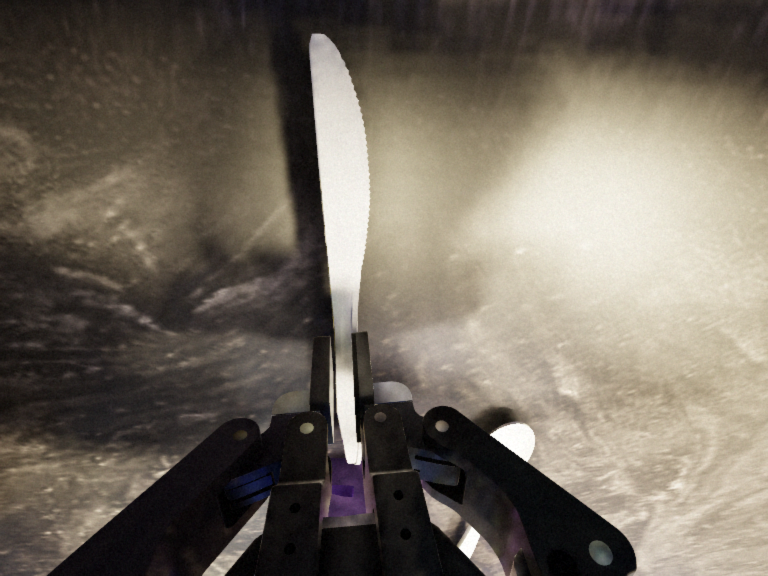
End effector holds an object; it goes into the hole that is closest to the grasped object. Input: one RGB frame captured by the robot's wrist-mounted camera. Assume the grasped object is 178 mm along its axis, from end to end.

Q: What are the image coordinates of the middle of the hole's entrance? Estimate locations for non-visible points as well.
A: (340, 491)
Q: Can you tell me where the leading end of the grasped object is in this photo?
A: (353, 462)
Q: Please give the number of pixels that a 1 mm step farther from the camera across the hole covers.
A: 1.8
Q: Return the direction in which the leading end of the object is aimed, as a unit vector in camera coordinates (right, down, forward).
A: [-0.01, 0.88, 0.48]
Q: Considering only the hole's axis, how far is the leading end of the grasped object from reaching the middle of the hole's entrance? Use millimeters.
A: 19.3 mm
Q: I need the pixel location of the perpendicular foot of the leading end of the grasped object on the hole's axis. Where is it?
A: (344, 464)
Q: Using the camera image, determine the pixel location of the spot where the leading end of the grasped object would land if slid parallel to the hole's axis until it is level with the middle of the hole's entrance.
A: (349, 488)
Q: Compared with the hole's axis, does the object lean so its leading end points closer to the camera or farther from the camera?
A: farther
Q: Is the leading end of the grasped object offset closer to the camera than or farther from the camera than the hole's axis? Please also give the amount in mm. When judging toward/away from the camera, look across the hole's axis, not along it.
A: farther, 2.3 mm
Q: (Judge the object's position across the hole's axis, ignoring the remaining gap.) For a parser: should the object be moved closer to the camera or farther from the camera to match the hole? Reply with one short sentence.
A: It should be moved closer to the camera.
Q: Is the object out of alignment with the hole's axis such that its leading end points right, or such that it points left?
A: right
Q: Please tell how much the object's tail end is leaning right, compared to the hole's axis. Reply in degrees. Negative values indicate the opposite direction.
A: -8
